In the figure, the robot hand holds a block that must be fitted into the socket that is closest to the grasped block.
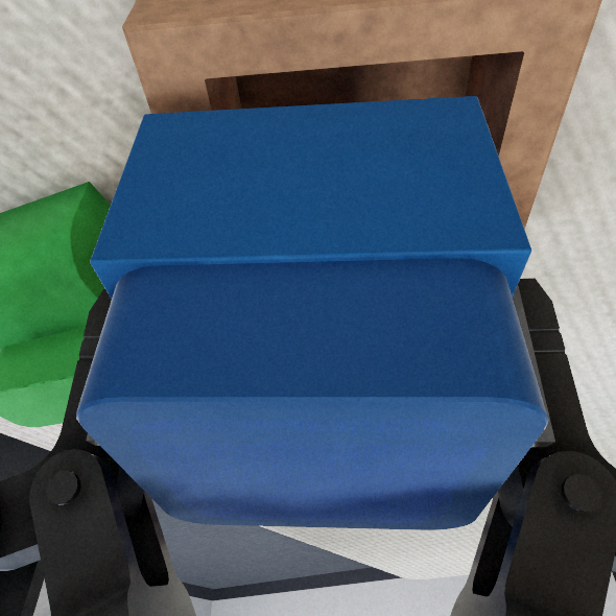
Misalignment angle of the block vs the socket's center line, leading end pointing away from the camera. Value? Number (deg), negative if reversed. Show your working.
If it were straight, the block would be seen about 44° from end-on
It's seen about 46° from end-on
Its tail end leans 46 - 44 = 2° farther from the camera, so its leading end points closer to the camera
Final answer: -2
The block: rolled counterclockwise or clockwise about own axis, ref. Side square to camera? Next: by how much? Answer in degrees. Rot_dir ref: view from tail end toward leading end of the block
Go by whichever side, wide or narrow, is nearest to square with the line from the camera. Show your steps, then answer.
Across its leading end, its midline runs from (181,226) to (450,218)
Square to the camera, that would run from (180,222) to (449,222)
So it's rolled about 3° counterclockwise
Final answer: 3° counterclockwise
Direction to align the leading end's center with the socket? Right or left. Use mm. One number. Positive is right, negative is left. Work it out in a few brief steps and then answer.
Leading end at (312,222), socket at (359,187)
Gap along the axis ≈ 12.9 mm
Pushed straight in, it lands at (312,186)
Its miss has a component of 46.4 px left
Scale that way ≈ 4.03 px/mm
Offset = 46.4 / 4.03 = 11.5 mm
Final answer: +11.5
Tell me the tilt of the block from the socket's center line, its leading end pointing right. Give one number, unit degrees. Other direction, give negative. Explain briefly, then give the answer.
Leading end at (312,222)
50 mm back along its center line: (311,431)
If it were straight, that would be at (314,428)
The difference has a component of 3.3 px left
At about 5.86 px/mm, that's 3.3 / 5.86 = 0.6 mm
Its tail end leans asin(0.6 / 50) = 1° that way, so its leading end points right
Final answer: +1
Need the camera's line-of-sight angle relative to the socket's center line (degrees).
41
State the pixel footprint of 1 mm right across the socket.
4.1
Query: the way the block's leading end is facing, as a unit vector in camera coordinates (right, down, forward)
[0.04, -0.77, 0.64]
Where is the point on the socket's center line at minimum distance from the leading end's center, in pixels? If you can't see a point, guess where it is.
(362,223)
